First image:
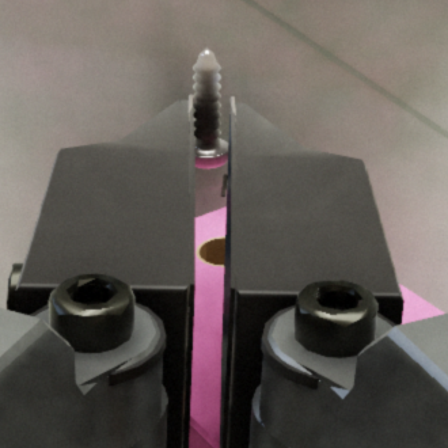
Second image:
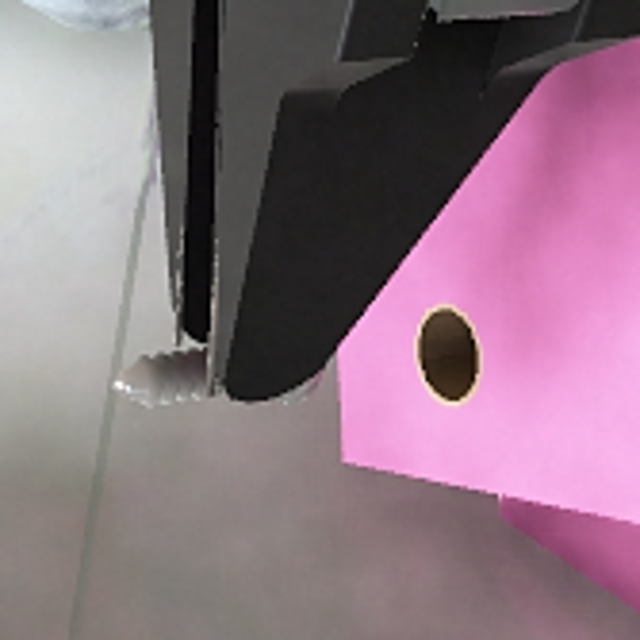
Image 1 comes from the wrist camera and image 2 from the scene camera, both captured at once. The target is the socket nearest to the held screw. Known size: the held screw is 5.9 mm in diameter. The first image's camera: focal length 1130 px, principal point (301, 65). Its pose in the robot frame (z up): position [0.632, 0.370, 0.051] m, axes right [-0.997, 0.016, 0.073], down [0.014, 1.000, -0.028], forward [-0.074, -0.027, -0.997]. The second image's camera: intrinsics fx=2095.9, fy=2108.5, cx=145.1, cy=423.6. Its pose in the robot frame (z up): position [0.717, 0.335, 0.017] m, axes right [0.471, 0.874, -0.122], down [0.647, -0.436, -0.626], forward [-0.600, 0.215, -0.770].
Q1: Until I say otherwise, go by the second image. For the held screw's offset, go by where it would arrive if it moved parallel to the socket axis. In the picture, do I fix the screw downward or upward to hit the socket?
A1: Fix it downward in the picture.
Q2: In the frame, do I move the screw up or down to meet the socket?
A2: down
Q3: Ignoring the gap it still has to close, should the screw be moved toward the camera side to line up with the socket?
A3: No
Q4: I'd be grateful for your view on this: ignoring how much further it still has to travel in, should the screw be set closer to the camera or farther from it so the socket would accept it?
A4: farther
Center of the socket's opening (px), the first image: (224, 251)
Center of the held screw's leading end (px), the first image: (207, 162)
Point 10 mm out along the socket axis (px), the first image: (223, 185)
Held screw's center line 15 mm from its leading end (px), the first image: (206, 51)
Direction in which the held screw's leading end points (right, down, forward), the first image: [-0.03, 0.93, 0.38]
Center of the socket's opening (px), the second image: (447, 355)
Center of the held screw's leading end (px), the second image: (307, 356)
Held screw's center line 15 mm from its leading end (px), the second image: (118, 385)
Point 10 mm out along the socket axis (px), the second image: (339, 372)
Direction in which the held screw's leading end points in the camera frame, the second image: [0.85, -0.14, 0.50]
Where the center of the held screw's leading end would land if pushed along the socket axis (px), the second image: (482, 329)
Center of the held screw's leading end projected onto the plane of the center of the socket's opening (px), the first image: (209, 268)
